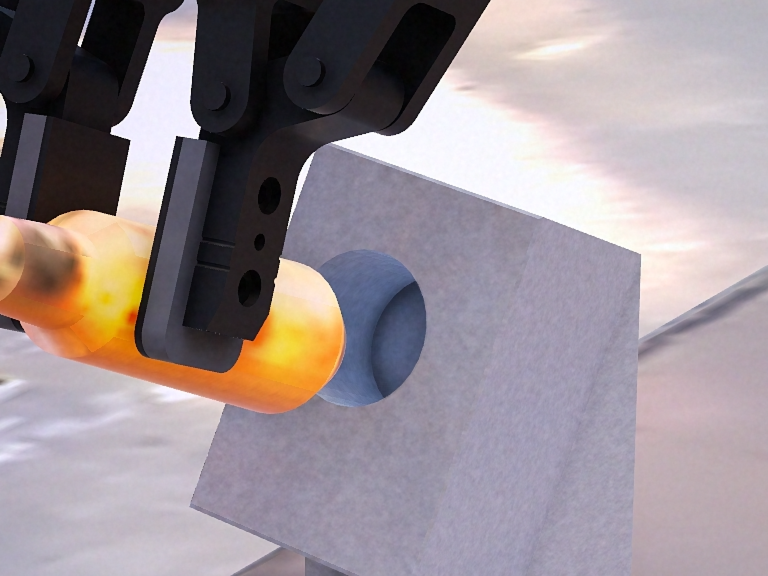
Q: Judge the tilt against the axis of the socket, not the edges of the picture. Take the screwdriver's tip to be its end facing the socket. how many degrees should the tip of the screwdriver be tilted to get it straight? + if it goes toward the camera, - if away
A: -4°
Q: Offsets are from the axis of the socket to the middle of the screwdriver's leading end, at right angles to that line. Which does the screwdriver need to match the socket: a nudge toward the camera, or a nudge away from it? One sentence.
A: It needs a nudge away from the camera.
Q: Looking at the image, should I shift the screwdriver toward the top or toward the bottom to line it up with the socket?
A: Shift it toward the top of the image.
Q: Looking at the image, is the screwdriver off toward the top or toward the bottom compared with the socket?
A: It's off toward the bottom of the image.
